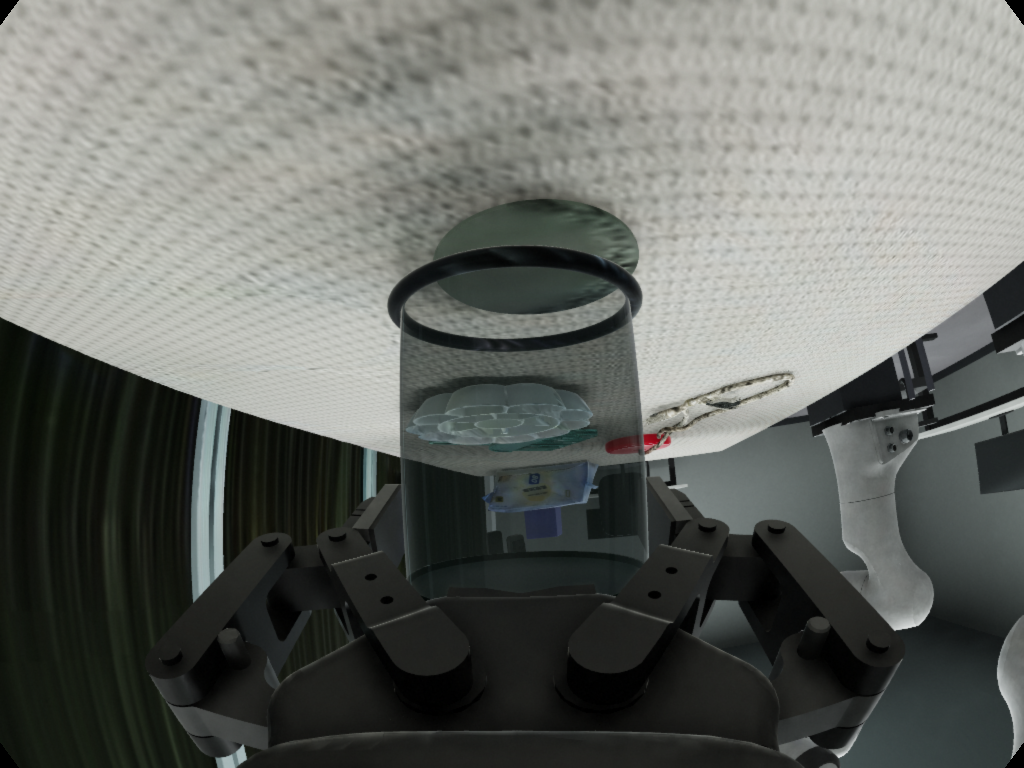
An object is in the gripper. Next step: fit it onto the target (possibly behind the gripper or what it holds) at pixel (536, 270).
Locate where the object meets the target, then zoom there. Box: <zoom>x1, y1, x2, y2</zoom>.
<zoom>200, 90, 830, 720</zoom>
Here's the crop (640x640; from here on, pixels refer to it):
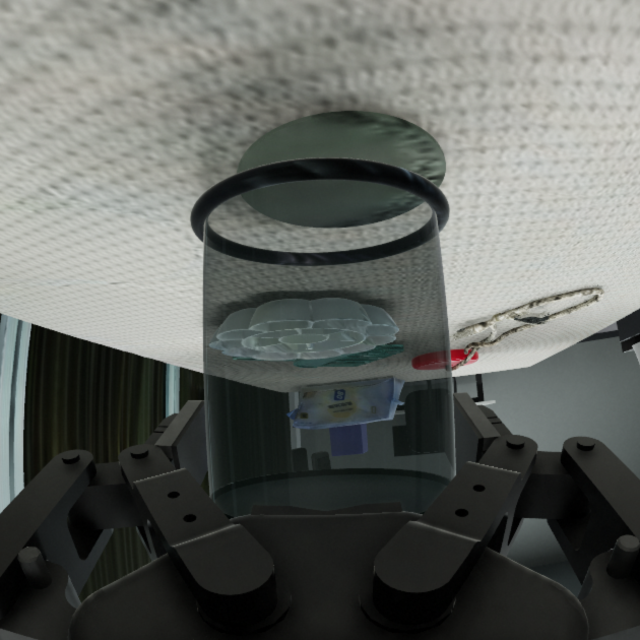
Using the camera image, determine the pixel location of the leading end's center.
(319,216)
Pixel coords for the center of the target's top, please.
(342,182)
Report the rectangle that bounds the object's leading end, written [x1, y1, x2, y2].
[193, 152, 442, 254]
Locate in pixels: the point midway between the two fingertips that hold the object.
(328,419)
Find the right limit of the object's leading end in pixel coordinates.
(441,210)
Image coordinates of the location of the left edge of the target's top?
(238,192)
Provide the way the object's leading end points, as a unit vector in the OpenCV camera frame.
[-0.04, -0.98, 0.20]
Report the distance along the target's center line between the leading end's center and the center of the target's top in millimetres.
13.4 mm
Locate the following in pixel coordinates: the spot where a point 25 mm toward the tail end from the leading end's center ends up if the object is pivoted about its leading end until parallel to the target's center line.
(323,282)
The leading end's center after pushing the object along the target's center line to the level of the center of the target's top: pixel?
(317,184)
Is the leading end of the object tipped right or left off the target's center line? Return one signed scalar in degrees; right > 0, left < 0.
1
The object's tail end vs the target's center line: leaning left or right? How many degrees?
left, 1 degree
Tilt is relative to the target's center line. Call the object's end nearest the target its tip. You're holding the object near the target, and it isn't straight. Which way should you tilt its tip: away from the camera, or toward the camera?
away
